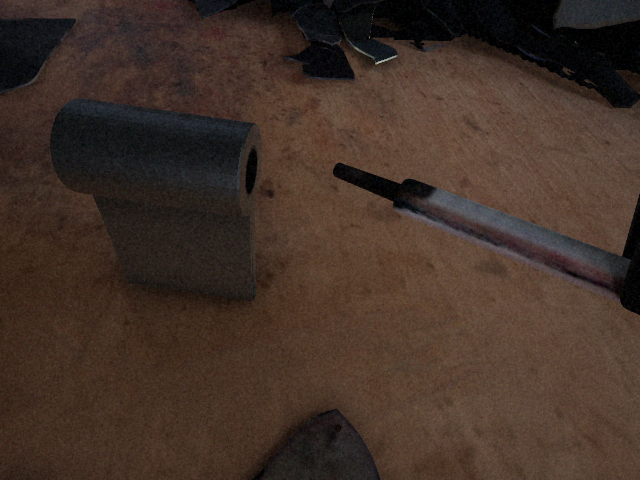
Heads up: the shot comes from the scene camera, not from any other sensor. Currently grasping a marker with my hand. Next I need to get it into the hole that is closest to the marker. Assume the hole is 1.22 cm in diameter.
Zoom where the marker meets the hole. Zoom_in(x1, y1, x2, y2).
zoom_in(180, 0, 480, 300)
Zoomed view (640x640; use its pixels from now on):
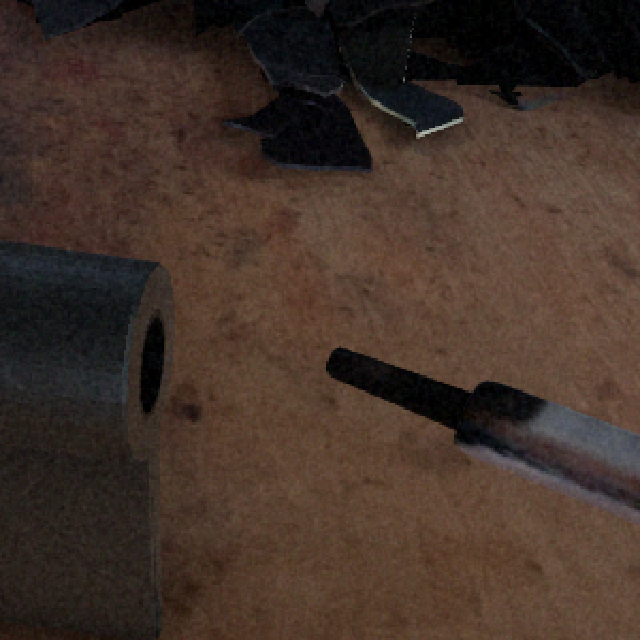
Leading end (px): [331, 360]
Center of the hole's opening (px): [152, 365]
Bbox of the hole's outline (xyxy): [140, 316, 164, 413]
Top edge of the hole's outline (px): [158, 316]
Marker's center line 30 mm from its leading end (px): [561, 449]
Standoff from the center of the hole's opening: 2.23 cm
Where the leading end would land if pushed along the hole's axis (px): [156, 334]
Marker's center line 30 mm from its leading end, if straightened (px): [568, 394]
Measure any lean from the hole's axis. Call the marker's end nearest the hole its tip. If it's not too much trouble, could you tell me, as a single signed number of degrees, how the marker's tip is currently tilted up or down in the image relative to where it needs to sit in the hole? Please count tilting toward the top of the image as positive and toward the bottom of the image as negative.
+12°
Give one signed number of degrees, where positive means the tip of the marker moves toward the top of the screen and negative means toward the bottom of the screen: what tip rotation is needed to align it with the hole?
-12
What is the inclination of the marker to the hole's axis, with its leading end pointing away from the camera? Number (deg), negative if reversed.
20
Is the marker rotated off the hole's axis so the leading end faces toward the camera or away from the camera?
Away
